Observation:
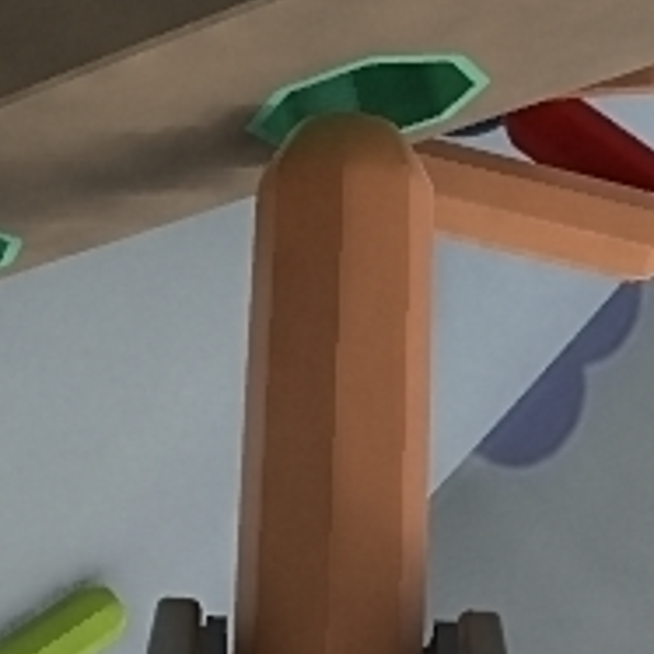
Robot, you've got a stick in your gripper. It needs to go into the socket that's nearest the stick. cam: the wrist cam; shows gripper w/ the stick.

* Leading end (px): [347, 129]
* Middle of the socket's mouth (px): [368, 105]
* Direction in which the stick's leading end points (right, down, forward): [0.03, -0.94, 0.35]
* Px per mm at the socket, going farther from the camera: 3.2
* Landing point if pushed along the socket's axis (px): [344, 115]

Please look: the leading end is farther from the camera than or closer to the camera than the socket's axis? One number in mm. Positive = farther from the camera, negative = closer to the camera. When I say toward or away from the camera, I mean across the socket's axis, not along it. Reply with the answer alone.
1.6

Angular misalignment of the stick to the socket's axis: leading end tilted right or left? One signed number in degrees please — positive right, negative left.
14

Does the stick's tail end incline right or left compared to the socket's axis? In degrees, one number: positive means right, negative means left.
-14
